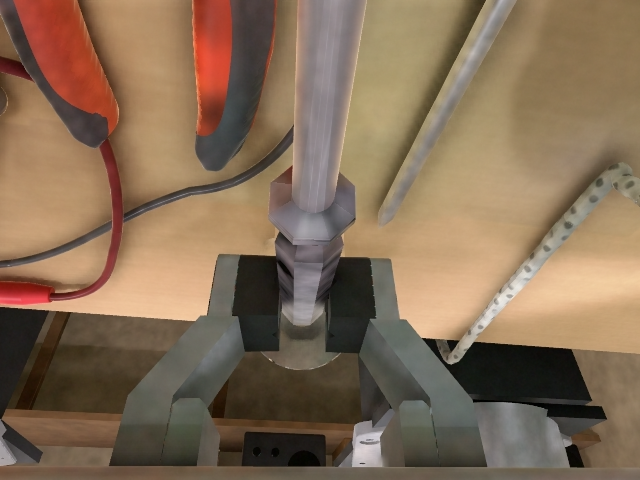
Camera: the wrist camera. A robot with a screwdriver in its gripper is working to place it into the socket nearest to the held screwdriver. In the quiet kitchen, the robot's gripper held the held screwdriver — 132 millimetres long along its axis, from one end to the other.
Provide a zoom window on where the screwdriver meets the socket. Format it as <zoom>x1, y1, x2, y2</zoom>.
<zoom>250, 260, 360, 370</zoom>
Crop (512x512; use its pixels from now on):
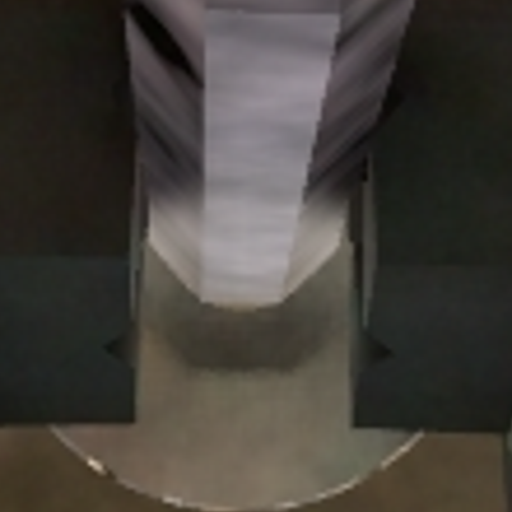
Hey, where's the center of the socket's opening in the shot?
(242, 244)
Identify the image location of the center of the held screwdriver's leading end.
(242, 233)
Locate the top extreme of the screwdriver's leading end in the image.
(242, 155)
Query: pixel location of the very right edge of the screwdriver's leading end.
(320, 233)
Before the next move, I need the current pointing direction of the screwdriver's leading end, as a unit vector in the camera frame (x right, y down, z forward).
[-0.06, 0.36, 0.93]
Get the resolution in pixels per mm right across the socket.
15.4
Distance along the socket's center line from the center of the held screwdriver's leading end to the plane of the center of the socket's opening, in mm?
Can't tell exactly when looking along the axis: roughly 0 to 6 mm. A look from the side would settle it.
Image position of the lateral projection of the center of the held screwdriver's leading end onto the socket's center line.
(242, 239)
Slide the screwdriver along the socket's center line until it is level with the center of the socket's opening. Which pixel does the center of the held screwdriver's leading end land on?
(241, 237)
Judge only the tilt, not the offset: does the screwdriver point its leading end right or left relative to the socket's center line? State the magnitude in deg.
1° left
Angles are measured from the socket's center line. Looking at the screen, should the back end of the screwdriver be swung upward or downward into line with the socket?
downward
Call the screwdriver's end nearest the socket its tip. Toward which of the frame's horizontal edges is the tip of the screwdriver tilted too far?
Toward the bottom edge
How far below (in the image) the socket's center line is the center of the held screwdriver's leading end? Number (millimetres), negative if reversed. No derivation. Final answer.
-0.4
